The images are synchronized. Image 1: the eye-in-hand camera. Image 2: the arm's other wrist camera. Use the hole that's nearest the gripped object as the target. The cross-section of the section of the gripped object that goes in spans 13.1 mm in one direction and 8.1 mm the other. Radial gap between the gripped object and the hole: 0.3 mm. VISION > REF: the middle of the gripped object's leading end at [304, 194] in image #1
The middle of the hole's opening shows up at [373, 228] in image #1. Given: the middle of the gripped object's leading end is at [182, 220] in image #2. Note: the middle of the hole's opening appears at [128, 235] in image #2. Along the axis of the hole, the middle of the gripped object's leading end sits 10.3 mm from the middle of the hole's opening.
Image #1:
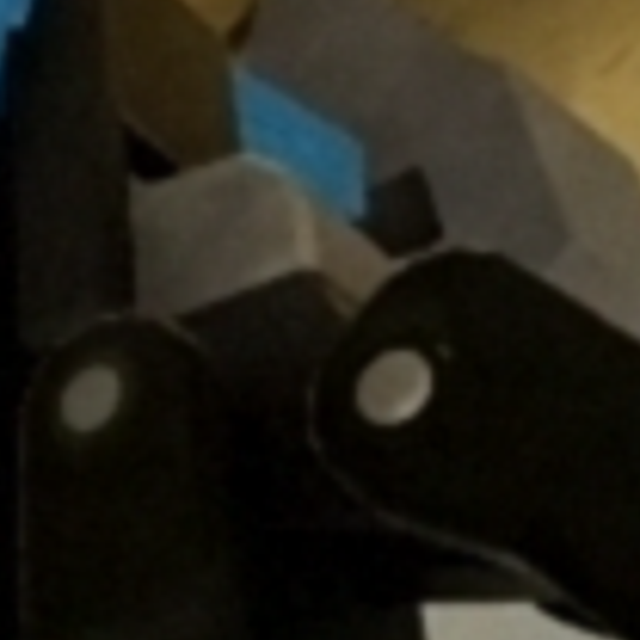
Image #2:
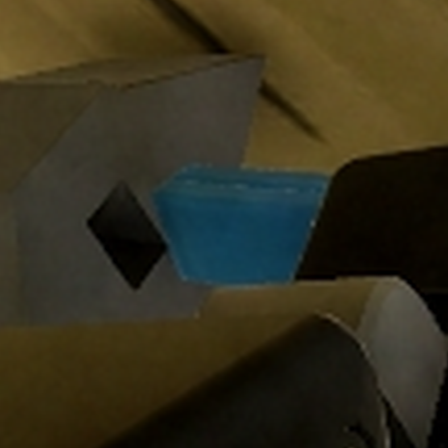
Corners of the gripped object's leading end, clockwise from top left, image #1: [243, 168], [363, 141], [368, 220], [246, 245]
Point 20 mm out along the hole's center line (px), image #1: [276, 177]
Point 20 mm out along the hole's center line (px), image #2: [235, 248]
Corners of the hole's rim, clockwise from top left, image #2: [122, 176], [168, 246], [134, 293], [85, 223]
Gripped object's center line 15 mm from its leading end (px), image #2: [269, 230]
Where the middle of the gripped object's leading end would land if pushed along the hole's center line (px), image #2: [130, 215]
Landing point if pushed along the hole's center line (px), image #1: [352, 219]

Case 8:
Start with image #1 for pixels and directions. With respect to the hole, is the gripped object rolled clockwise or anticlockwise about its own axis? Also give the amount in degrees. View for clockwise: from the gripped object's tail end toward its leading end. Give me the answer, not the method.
14° clockwise

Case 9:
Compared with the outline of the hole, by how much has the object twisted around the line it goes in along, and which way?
Clockwise, 14°.

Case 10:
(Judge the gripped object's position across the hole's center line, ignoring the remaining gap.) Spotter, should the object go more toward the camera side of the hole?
Yes
